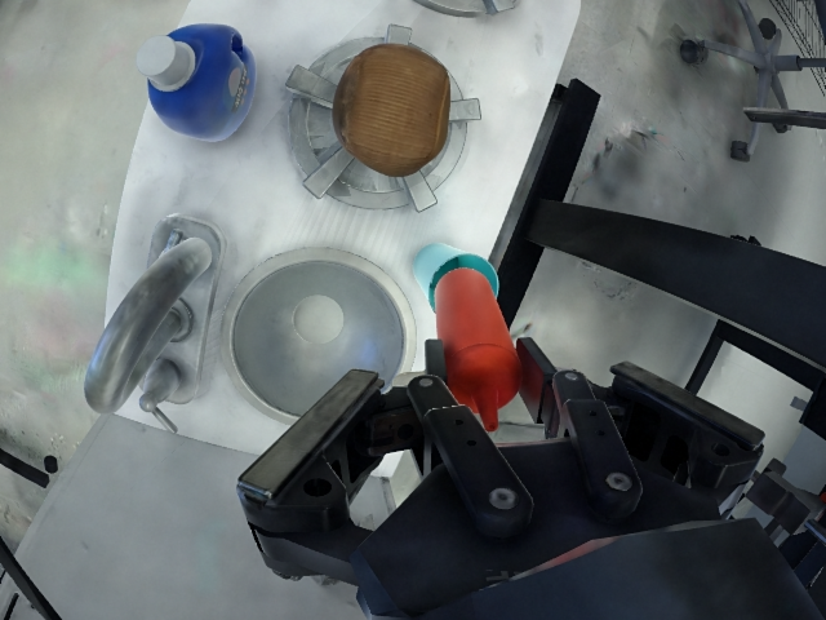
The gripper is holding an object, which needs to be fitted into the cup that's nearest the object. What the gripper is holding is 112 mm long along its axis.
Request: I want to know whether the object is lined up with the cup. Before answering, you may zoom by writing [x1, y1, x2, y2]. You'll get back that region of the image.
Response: [330, 180, 610, 460]
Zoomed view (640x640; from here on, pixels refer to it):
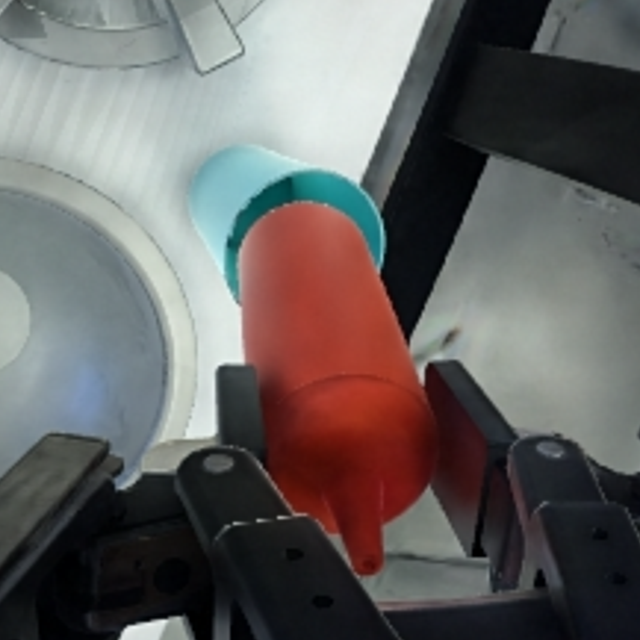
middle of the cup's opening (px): [307, 253]
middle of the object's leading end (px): [302, 260]
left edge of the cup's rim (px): [227, 259]
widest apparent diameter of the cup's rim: 164 px
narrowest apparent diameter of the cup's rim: 146 px
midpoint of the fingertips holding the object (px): [335, 407]
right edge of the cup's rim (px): [382, 248]
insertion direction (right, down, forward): [-0.22, -0.34, 0.91]
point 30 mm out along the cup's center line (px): [347, 288]
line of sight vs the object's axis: 26°
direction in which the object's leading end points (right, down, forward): [0.02, -0.46, 0.89]
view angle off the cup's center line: 27°
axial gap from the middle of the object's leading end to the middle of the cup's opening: 18.5 mm
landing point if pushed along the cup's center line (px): [280, 240]
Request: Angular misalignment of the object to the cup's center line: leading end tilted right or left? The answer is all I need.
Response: right
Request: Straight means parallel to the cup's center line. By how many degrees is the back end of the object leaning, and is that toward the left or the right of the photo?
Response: 14°, toward the left.
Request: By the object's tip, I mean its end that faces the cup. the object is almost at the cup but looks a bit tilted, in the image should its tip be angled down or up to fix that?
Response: its tip should be angled down.
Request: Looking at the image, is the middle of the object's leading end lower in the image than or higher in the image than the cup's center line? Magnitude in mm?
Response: higher, 4.3 mm
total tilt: 16°
